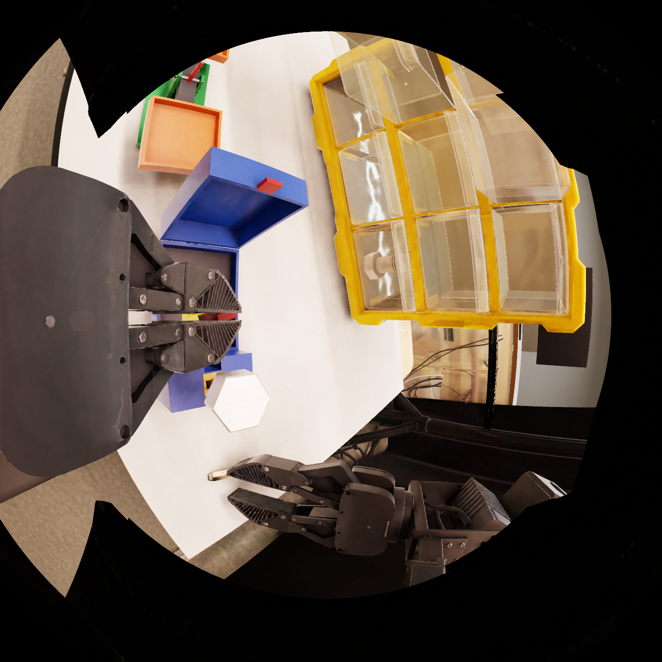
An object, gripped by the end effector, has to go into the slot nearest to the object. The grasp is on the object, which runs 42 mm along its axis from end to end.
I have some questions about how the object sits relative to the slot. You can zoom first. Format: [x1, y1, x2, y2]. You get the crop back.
[150, 270, 250, 370]
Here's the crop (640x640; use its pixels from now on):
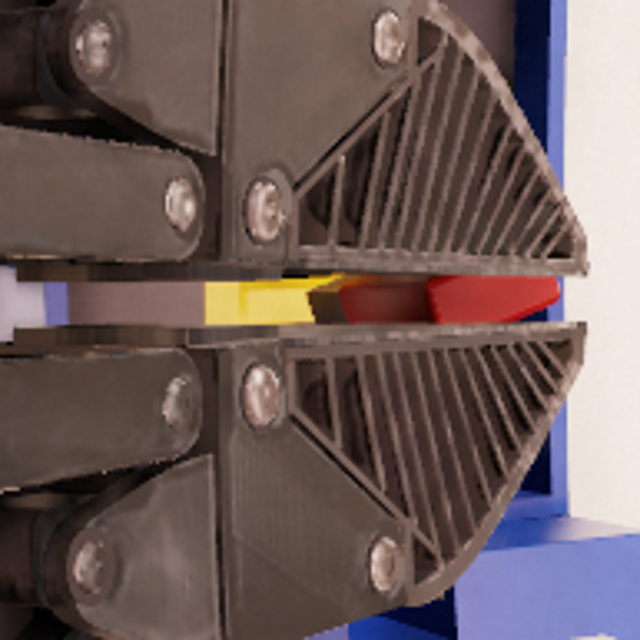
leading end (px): (347,292)
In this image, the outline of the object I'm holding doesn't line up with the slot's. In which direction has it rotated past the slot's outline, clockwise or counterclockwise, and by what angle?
Counterclockwise, 19.5°.
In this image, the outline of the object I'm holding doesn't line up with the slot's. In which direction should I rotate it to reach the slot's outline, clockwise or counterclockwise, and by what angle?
Clockwise, 19.5°.
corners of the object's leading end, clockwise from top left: (303,291), (380,260), (391,292), (314,325)
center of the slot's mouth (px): (292,256)
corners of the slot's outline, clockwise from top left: (243,227), (340,227), (341,284), (243,286)
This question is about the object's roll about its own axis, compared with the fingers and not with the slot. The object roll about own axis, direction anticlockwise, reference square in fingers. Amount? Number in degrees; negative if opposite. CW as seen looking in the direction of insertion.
20.4
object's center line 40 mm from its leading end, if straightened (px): (496,290)
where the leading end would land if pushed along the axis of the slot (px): (292,292)
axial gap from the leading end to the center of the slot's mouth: 18.8 mm
